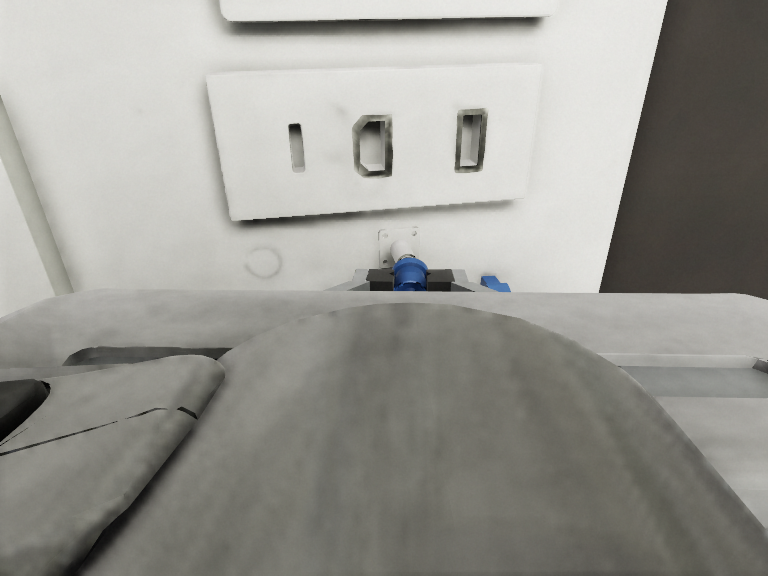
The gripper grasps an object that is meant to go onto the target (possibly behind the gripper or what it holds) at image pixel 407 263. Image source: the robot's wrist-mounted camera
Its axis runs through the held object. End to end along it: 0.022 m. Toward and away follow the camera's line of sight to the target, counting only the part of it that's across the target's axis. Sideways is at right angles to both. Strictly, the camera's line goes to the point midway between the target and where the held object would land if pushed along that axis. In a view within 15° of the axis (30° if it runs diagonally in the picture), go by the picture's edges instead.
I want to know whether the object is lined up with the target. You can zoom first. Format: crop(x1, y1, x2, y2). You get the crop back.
crop(370, 220, 470, 320)
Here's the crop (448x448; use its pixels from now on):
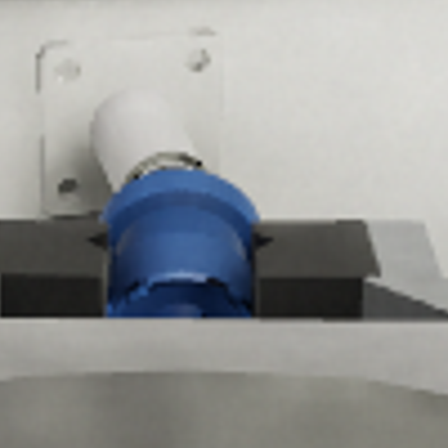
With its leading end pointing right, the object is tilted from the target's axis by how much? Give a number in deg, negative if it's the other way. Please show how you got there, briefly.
Leading end at [179, 233]
10 mm back along its center line: [179, 302]
If it were straight, that would be at [206, 287]
The difference has a component of 30.8 px left
At about 11.79 px/mm, that's 30.8 / 11.79 = 2.6 mm
Its tail end leans asin(2.6 / 10) = 15° that way, so its leading end points right
=> 15
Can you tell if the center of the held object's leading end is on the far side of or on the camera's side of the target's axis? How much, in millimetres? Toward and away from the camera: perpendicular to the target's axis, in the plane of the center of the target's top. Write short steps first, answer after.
Leading end at [179, 233], target at [168, 196]
Gap along the axis ≈ 2.5 mm
Pushed straight on, it lands at [173, 220]
Its miss has a component of 24.0 px away from the camera
Scale that way ≈ 9.7 px/mm
Offset = 24.0 / 9.7 = 2.5 mm
=> 2.5 mm to the far side
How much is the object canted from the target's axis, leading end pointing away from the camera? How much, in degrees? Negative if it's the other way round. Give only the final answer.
-2
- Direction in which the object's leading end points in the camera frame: [0.04, -0.61, 0.79]
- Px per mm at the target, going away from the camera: 9.8
